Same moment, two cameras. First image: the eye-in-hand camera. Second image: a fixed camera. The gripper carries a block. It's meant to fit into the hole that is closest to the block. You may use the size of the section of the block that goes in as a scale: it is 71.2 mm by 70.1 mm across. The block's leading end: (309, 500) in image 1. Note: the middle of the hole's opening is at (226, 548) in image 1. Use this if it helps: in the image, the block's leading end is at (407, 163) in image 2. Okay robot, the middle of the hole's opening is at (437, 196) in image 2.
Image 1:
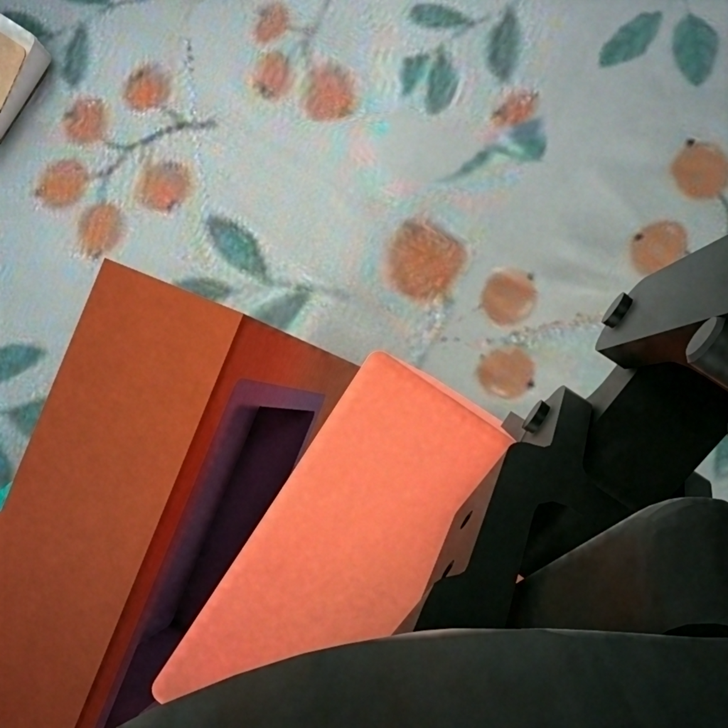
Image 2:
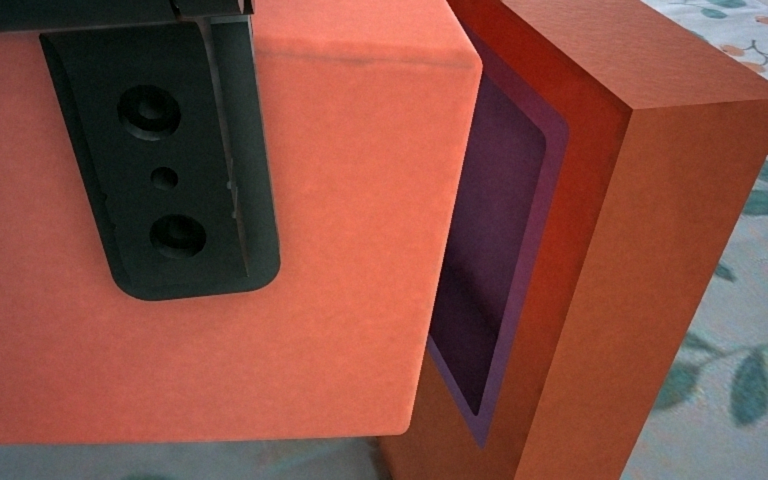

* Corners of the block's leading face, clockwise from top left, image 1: (371, 345), (423, 370), (269, 600), (142, 692)
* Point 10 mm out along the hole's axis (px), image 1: (262, 565)
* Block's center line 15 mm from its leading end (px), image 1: (367, 542)
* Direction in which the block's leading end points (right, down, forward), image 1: [-0.81, -0.55, 0.20]
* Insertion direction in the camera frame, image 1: [-0.91, -0.37, 0.18]
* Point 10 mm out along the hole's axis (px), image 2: (397, 201)
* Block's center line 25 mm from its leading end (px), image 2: (271, 157)
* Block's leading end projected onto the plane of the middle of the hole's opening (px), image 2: (501, 154)
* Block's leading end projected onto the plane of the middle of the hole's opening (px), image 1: (228, 464)
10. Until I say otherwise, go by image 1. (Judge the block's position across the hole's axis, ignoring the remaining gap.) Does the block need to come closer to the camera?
No.
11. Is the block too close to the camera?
Yes.
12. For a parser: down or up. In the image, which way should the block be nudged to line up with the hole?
down
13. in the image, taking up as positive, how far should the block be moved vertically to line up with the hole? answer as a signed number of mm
-17 mm
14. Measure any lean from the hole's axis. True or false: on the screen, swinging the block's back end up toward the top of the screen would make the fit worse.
False
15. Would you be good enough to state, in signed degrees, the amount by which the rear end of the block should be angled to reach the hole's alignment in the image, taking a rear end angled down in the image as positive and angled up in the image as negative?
-12°
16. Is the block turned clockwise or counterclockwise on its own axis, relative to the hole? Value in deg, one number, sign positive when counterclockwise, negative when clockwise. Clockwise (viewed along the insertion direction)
+1
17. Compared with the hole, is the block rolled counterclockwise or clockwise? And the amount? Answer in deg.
1° counterclockwise
